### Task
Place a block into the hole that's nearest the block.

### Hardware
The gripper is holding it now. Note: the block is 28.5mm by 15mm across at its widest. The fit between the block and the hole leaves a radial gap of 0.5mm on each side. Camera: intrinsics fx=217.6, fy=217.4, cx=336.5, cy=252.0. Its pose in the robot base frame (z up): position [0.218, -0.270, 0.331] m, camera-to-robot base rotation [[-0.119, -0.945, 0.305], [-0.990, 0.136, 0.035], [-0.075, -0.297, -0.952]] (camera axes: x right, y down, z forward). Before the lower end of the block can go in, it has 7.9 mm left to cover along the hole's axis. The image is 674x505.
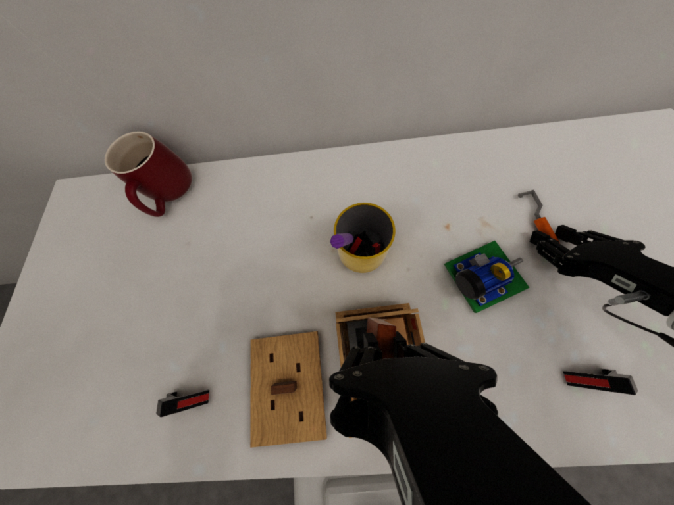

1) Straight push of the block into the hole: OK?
No. Swing the block's back end 5° left and 6° up in the image, pivoting on its leading end. Roll it 14° counterclockwise, as seen from its back end. Shift the block 9.4 mm left and 10.5 mm down in the image. Then slide it straight in.
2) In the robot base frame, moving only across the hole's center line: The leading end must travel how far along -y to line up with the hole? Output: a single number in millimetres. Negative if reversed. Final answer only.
-10.6
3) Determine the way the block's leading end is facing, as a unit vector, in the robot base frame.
[0.11, 0.07, -0.99]
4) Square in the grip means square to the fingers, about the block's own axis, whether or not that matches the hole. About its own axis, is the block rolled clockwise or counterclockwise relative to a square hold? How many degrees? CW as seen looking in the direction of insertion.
Clockwise, 10°
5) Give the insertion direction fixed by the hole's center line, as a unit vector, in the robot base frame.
[0.00, 0.00, -1.00]
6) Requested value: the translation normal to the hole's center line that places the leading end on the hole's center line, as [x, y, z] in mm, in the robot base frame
[-9.3, 10.6, 0.0]
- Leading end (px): [373, 331]
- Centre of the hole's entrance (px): [364, 341]
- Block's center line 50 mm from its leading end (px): [383, 341]
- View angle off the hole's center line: 5°
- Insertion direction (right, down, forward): [0.07, 0.30, 0.95]
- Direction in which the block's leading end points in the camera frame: [-0.01, 0.20, 0.98]
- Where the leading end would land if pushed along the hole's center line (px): [372, 331]
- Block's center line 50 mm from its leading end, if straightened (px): [378, 334]
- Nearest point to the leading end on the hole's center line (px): [364, 342]
